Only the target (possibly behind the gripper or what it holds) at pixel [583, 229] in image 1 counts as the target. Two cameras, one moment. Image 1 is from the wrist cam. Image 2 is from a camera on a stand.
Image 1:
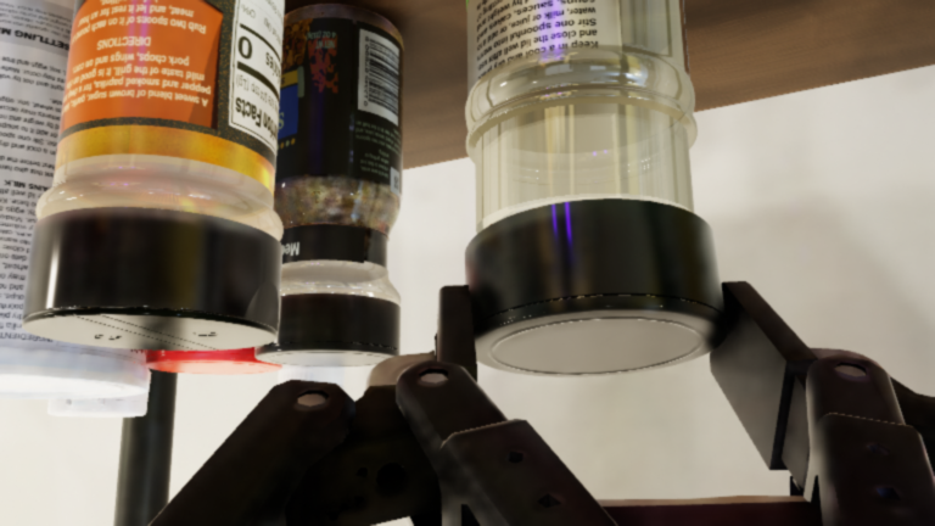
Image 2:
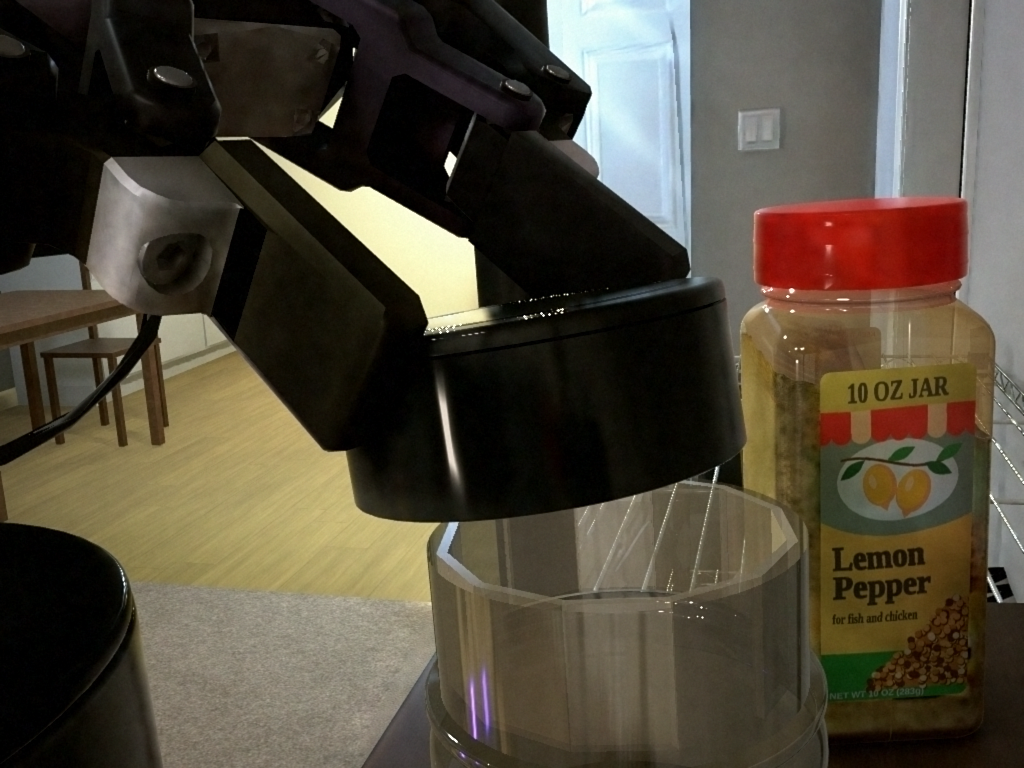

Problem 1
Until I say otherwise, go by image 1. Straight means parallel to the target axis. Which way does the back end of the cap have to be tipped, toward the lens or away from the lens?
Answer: Away from the lens

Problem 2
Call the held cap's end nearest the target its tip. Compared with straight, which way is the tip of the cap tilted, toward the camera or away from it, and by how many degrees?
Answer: Away from the camera, 7°

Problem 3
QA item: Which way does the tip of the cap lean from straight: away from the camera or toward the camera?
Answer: The tip leans 7° away from the camera.

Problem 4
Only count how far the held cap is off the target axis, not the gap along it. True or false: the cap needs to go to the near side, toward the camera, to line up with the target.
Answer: False

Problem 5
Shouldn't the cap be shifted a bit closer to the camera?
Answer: No

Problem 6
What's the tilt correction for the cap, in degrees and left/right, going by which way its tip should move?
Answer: 2° right
